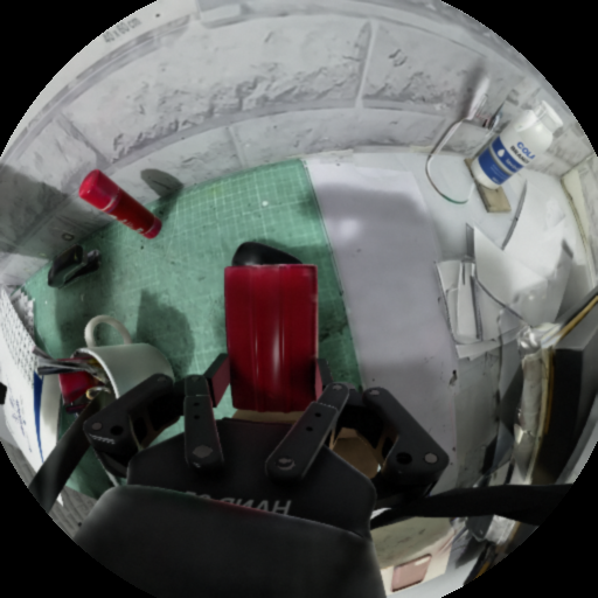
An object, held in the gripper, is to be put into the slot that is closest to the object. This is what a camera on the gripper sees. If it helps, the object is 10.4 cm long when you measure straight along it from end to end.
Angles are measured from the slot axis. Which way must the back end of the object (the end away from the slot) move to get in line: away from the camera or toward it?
Away from the camera
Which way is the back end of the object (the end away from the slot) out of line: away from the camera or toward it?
Toward it
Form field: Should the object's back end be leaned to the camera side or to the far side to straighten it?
The back end should be leaned 9° to the far side.
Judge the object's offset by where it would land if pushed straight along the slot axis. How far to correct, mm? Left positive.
-13.9 mm
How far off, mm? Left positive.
13.9 mm
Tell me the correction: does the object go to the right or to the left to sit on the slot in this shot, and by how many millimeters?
To the right, 13.9 millimeters
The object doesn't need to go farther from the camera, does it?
No, it doesn't.
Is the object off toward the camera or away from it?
away
